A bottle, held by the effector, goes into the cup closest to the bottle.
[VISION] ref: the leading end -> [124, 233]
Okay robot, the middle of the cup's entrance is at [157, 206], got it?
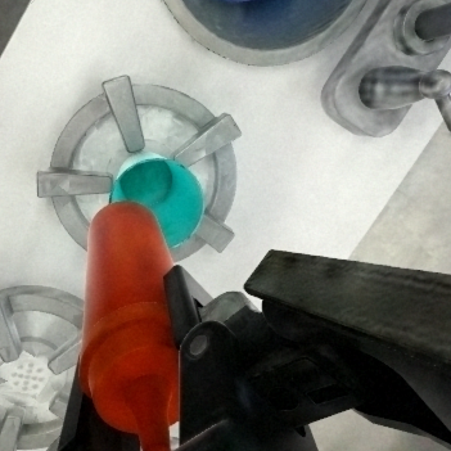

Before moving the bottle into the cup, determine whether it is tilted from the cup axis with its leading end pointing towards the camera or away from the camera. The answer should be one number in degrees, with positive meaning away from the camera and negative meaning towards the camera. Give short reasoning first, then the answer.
If it were straight, the bottle would be seen about 20° from end-on
It's seen about 24° from end-on
Its rear end leans 24 - 20 = 4° away from the camera, so its leading end points towards the camera
Answer: -4
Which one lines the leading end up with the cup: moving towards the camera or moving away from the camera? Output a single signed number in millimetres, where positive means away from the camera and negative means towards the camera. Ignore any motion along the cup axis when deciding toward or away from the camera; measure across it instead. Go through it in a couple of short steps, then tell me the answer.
Leading end at [124, 233], cup at [157, 206]
Gap along the axis ≈ 1.7 mm
Pushed straight in, it lands at [124, 232]
Its miss has a component of 18.2 px away from the camera
Scale that way ≈ 1.89 px/mm
Offset = 18.2 / 1.89 = 9.6 mm
Answer: -9.6
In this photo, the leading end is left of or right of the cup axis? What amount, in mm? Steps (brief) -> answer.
Leading end at [124, 233], cup at [157, 206]
Gap along the axis ≈ 1.7 mm
Pushed straight in, it lands at [124, 232]
Its miss has a component of 37.6 px left
Scale that way ≈ 1.98 px/mm
Offset = 37.6 / 1.98 = 19.0 mm
Answer: Left, 19.0 mm
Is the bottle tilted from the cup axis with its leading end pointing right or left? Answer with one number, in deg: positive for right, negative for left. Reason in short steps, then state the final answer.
Leading end at [124, 233]
50 mm back along its center line: [130, 289]
If it were straight, that would be at [127, 281]
The difference has a component of 1.2 px right
At about 2.76 px/mm, that's 1.2 / 2.76 = 0.4 mm
Its rear end leans asin(0.4 / 50) = 0° that way
Answer: 0
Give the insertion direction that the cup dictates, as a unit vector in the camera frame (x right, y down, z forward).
[-0.10, -0.17, 0.98]
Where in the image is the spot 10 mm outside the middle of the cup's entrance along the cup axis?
[159, 211]
